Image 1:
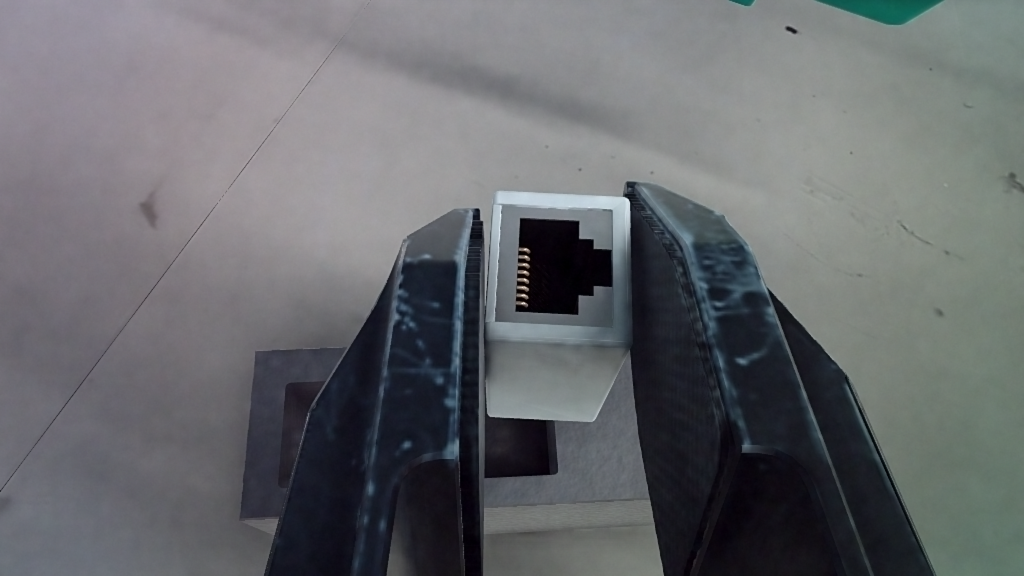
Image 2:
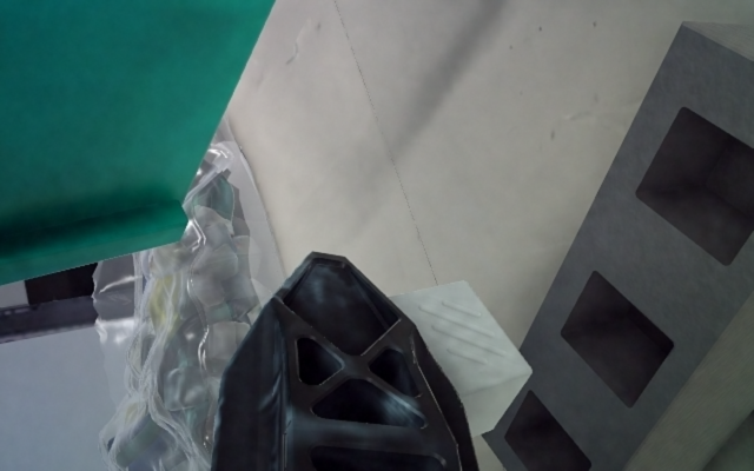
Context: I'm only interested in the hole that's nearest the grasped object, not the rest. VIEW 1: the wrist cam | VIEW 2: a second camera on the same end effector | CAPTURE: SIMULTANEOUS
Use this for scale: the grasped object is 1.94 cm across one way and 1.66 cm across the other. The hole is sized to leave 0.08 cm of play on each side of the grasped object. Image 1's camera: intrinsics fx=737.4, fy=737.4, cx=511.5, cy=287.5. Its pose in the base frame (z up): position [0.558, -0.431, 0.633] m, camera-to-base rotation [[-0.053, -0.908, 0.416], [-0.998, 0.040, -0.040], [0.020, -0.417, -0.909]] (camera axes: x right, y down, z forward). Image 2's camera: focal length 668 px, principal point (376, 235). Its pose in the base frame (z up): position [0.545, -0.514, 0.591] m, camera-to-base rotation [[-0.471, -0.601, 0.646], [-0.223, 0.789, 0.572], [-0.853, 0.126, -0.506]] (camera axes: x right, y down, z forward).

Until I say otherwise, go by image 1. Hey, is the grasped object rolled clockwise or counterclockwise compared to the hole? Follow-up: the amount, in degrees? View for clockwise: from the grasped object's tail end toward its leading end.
clockwise, 6 degrees
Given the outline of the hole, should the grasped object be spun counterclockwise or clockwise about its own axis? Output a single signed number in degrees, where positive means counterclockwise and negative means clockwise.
+6
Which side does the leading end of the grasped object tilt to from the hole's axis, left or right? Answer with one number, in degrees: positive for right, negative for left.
0
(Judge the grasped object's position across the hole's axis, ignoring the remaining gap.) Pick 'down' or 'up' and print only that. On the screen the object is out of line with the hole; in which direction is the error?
up
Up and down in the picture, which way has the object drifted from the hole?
Up
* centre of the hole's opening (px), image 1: (509, 423)
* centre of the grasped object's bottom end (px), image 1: (542, 360)
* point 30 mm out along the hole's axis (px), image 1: (512, 377)
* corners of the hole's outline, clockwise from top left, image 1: (462, 375), (550, 371), (558, 474), (464, 479)
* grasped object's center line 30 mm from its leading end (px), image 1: (557, 281)
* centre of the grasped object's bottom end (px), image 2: (480, 354)
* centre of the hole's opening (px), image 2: (612, 338)
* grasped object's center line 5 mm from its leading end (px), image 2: (456, 361)
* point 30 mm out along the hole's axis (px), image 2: (493, 374)
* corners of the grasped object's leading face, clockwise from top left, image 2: (466, 277), (536, 370), (493, 431), (434, 340)
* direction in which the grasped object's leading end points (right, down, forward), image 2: [0.85, -0.13, 0.51]
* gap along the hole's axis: 33.9 mm
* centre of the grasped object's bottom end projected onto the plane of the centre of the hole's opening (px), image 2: (618, 315)
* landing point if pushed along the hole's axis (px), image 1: (533, 415)
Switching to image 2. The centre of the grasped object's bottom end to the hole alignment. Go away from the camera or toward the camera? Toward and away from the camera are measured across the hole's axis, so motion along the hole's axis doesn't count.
away
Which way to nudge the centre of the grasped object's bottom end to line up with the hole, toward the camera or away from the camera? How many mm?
away, 3.4 mm
